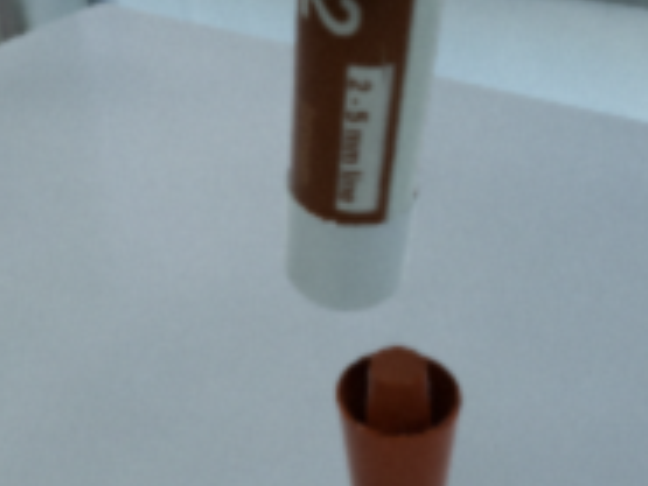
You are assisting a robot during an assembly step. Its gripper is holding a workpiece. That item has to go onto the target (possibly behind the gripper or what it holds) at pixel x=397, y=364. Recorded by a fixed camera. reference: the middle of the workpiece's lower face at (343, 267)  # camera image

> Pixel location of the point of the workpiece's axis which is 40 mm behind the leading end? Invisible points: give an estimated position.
(364, 34)
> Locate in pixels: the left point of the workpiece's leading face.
(282, 263)
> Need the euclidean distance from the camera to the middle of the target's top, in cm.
14.7 cm
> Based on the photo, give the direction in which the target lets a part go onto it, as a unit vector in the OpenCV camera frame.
[0.08, 0.89, 0.45]
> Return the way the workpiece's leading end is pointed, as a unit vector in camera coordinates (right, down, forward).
[0.01, 0.79, 0.61]
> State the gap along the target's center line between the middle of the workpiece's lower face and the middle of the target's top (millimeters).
15.8 mm
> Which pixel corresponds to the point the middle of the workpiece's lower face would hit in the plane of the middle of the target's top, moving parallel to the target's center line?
(347, 352)
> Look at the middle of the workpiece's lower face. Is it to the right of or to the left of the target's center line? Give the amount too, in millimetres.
Left, 7.5 mm
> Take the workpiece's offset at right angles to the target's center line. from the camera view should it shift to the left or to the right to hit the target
to the right
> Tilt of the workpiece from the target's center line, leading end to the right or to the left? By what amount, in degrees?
Left, 5 deg
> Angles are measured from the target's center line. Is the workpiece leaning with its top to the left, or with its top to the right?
Top to the right
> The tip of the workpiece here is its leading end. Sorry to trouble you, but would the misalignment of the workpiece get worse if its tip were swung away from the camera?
Yes
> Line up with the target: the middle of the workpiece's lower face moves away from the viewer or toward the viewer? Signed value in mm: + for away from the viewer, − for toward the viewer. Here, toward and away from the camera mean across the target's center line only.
-2.5
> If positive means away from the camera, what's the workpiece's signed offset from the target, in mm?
+2.5 mm
